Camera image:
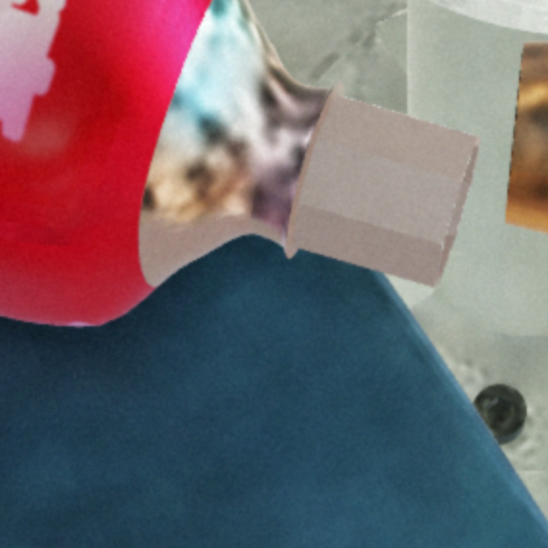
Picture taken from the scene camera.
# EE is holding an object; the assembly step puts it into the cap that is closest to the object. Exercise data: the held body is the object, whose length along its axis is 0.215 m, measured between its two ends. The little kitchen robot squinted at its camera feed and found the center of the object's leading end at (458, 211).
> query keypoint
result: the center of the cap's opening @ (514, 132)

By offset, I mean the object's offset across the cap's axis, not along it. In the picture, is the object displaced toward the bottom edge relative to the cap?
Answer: Yes
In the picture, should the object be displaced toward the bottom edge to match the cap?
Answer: No
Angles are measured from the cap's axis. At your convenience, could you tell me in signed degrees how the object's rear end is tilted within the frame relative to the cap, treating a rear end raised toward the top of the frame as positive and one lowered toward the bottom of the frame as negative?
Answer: +10.5°
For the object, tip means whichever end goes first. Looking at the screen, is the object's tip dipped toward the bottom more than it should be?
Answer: Yes
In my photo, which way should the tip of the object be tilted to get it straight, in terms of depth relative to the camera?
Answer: Away from the camera
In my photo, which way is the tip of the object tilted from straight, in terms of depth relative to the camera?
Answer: Toward the camera
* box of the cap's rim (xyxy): [505, 46, 523, 218]
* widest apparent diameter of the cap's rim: 173 px
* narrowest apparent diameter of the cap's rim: 1 px
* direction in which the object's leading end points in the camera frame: [0.96, 0.29, 0.04]
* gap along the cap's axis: 7.0 mm
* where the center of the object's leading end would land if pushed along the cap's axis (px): (505, 216)
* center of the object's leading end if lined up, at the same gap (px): (467, 127)
